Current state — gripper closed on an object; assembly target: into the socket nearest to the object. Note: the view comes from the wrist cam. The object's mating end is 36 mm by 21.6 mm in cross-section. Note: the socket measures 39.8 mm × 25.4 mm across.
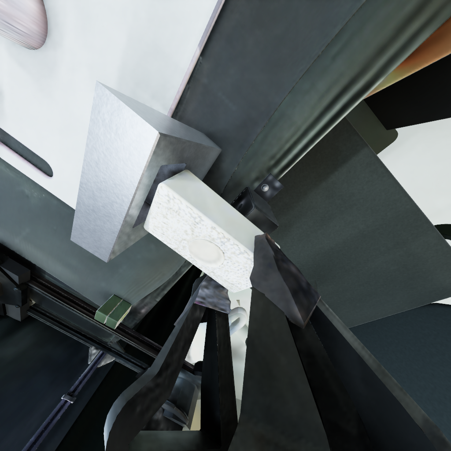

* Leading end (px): [163, 198]
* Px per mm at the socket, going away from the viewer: 0.6
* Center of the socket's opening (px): [160, 194]

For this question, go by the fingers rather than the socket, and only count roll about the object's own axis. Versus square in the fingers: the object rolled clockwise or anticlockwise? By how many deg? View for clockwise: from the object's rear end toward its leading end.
1° anticlockwise

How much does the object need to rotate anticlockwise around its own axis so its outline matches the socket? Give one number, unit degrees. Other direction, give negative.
-13

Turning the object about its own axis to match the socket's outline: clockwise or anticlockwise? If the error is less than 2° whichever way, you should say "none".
Clockwise

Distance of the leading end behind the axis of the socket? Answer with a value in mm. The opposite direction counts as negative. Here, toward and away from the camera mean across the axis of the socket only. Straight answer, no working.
-2.8

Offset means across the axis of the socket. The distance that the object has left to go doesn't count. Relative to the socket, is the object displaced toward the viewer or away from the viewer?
Toward the viewer
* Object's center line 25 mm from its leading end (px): [200, 227]

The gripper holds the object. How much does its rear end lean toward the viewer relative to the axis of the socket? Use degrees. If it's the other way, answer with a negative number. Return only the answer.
-1
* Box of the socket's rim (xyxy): [131, 163, 187, 228]
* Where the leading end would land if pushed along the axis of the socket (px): [158, 194]
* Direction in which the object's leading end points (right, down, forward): [-0.77, -0.61, -0.17]
